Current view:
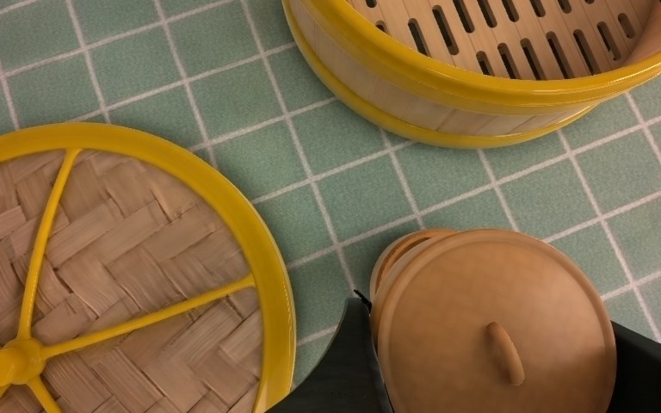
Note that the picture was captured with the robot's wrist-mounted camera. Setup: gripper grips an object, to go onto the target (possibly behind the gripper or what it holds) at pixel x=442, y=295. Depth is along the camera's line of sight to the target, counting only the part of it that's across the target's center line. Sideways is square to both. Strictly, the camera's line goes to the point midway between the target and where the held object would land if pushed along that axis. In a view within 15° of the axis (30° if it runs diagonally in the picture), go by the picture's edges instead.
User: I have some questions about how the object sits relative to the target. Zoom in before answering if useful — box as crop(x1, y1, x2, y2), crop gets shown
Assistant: crop(250, 53, 610, 413)
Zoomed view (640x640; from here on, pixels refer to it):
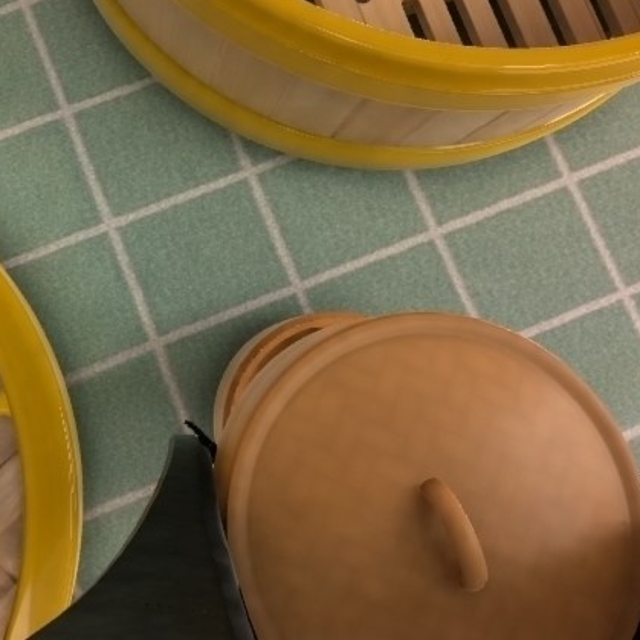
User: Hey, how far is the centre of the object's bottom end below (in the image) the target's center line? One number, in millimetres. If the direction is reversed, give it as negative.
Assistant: +8.7
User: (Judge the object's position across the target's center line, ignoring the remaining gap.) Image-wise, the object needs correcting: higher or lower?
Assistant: Higher
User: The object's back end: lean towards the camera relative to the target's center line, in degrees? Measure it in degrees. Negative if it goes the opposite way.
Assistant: +0.7
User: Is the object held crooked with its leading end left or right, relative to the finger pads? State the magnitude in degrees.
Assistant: 0.2 degrees right
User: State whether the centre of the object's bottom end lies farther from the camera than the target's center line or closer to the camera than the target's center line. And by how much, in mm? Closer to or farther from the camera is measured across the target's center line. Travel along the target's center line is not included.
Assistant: 7.4 mm closer
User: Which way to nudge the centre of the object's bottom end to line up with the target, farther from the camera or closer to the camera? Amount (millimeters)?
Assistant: 7.4 mm farther
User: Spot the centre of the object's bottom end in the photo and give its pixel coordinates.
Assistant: (391, 499)
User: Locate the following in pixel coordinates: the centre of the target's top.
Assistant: (342, 430)
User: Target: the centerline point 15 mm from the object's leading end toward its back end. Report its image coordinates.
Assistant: (430, 521)
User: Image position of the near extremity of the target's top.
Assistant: (238, 384)
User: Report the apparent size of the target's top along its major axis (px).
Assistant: 234
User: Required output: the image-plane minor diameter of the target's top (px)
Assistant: 221
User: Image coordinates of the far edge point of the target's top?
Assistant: (448, 477)
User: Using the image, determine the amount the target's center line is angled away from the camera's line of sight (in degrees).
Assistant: 18.9
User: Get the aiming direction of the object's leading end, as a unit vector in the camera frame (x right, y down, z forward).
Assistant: [0.00, 0.12, 0.99]
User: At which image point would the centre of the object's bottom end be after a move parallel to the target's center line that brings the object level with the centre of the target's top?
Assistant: (303, 450)
